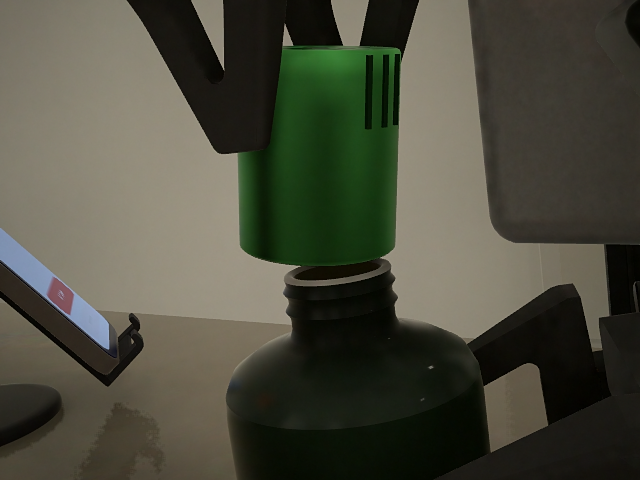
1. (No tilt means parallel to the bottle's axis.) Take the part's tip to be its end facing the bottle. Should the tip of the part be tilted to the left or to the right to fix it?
The tip should be tilted to the right.
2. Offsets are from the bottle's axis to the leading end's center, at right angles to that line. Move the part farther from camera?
No
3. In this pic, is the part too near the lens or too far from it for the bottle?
Too far
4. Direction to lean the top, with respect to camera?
Away from the camera.
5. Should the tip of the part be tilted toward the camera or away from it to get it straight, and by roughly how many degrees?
Toward the camera, 6°
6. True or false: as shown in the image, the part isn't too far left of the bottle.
False
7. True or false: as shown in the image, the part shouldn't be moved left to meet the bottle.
True
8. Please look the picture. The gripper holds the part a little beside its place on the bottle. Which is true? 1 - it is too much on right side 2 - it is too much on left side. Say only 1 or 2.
2
